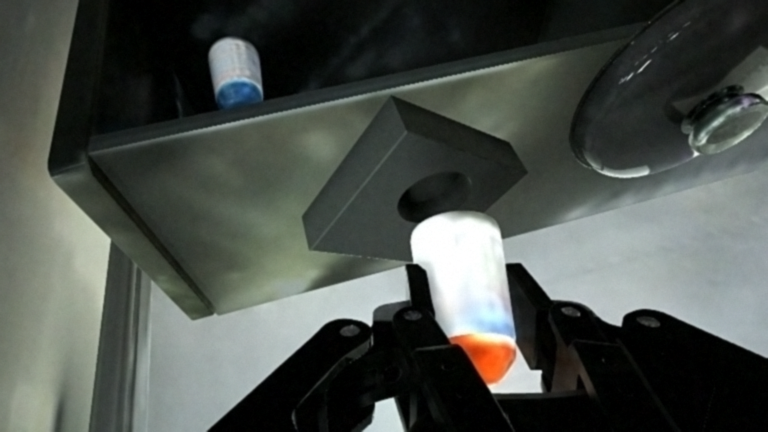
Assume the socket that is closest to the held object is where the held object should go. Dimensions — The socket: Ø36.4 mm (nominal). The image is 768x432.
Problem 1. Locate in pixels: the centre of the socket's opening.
x=434, y=198
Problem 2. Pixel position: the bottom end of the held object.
x=454, y=233
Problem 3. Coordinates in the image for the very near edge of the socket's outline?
x=425, y=177
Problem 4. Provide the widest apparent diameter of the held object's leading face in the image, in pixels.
89
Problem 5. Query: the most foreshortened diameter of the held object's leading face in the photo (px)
44
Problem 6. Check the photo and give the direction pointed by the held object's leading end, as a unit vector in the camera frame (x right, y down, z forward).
[-0.04, -0.84, 0.55]
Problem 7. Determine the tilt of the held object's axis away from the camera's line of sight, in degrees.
60
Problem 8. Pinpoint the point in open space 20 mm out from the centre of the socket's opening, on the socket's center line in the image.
x=450, y=233
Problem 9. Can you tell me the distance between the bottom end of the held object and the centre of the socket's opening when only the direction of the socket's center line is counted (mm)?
29
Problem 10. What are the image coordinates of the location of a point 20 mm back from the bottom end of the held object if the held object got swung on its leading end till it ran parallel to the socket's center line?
x=473, y=277
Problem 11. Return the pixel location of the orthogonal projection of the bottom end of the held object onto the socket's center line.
x=457, y=251
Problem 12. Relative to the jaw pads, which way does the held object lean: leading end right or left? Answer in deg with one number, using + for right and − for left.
-1
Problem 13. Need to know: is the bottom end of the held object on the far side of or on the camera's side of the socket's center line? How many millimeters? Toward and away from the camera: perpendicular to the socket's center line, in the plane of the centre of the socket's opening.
15 mm to the camera's side
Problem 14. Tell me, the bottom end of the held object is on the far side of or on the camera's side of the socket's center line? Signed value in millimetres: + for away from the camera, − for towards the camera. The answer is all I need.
-15
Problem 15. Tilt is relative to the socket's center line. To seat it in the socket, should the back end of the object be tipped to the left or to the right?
right
